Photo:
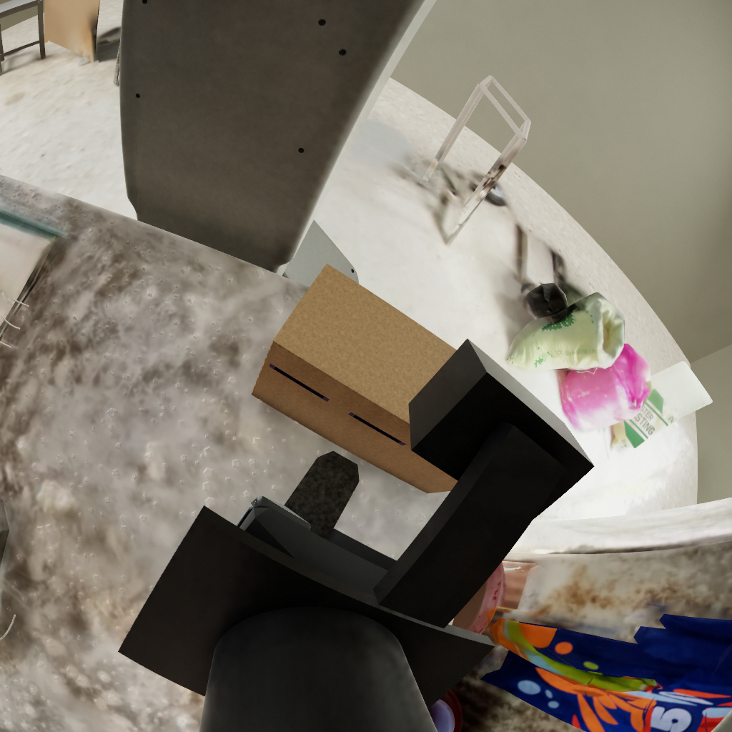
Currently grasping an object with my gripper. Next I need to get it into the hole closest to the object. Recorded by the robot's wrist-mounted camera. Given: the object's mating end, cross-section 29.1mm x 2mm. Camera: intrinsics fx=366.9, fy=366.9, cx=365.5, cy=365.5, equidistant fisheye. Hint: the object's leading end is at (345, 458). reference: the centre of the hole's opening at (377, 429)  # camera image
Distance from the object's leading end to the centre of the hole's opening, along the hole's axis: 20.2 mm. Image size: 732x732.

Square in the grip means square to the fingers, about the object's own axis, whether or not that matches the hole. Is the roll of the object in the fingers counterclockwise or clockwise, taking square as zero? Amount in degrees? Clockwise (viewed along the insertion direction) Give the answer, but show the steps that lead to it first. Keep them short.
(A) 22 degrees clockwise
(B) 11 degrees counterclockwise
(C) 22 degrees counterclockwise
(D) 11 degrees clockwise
Across its leading end, its midline runs from (331, 450) to (359, 466)
Square in the fingers, that would run from (332, 449) to (357, 466)
So it's rolled about 22° counterclockwise
=> C
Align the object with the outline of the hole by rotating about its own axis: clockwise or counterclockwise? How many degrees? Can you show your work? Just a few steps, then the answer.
Across its leading end, its midline runs from (331, 450) to (359, 466)
Matched to the hole, that would run from (332, 449) to (357, 466)
So it's rolled about 20° counterclockwise
=> Clockwise, 20 degrees
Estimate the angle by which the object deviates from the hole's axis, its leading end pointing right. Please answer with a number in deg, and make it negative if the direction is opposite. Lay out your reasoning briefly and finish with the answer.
Leading end at (345, 458)
30 mm back along its center line: (317, 502)
If it were straight, that would be at (323, 505)
The difference has a component of 6.1 px left
At about 1.84 px/mm, that's 6.1 / 1.84 = 3.3 mm
Its tail end leans asin(3.3 / 30) = 6° that way, so its leading end points right
=> 6
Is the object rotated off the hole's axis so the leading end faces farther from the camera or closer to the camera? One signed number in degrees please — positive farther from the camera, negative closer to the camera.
0
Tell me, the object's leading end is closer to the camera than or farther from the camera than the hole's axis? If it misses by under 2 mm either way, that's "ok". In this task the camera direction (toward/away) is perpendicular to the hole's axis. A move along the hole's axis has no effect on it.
Farther
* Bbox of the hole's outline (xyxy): [353, 415, 401, 443]
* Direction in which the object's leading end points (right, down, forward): [0.48, -0.73, 0.48]
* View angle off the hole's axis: 69 degrees
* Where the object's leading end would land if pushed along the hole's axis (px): (359, 428)
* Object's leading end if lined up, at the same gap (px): (363, 461)
